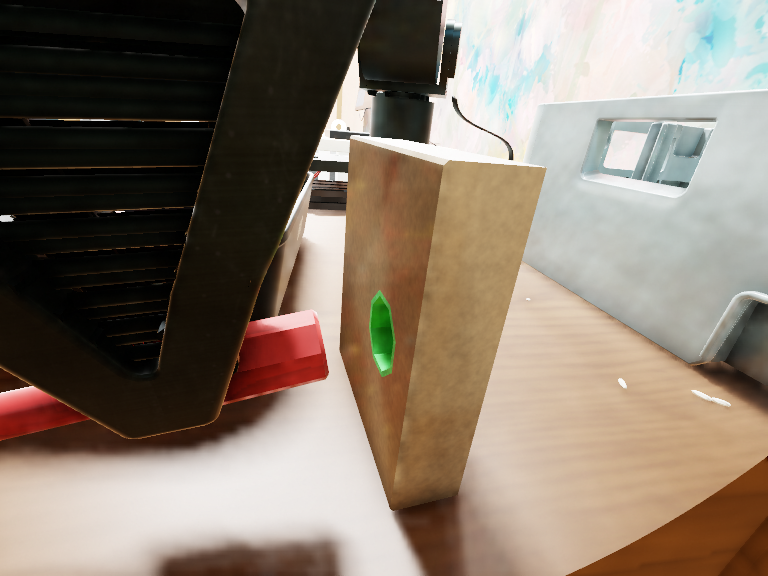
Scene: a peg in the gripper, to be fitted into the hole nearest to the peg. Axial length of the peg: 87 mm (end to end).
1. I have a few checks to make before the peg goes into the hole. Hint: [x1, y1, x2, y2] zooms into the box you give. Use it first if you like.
[230, 240, 450, 460]
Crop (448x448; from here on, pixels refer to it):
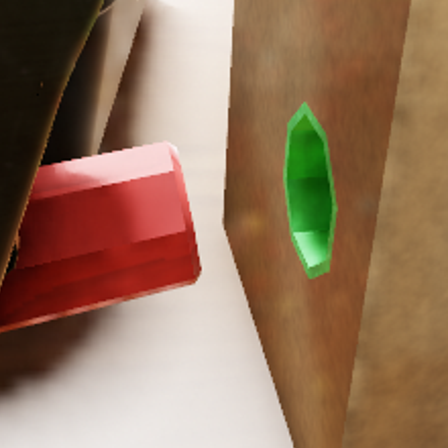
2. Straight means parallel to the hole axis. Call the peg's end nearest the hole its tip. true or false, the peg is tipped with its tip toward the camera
true
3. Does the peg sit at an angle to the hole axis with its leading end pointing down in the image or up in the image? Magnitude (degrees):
up, 7.8 degrees
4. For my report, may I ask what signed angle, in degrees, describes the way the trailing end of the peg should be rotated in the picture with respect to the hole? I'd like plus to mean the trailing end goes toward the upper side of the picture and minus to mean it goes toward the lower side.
+7.8°
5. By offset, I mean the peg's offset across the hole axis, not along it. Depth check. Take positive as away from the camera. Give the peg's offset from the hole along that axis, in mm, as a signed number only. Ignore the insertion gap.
-1.8
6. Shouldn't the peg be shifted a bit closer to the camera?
No
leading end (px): (188, 211)
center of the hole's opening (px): (307, 191)
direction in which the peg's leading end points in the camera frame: [0.96, -0.19, 0.23]
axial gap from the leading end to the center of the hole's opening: 13.3 mm
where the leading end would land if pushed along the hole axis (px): (312, 200)
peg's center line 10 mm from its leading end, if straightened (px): (86, 220)
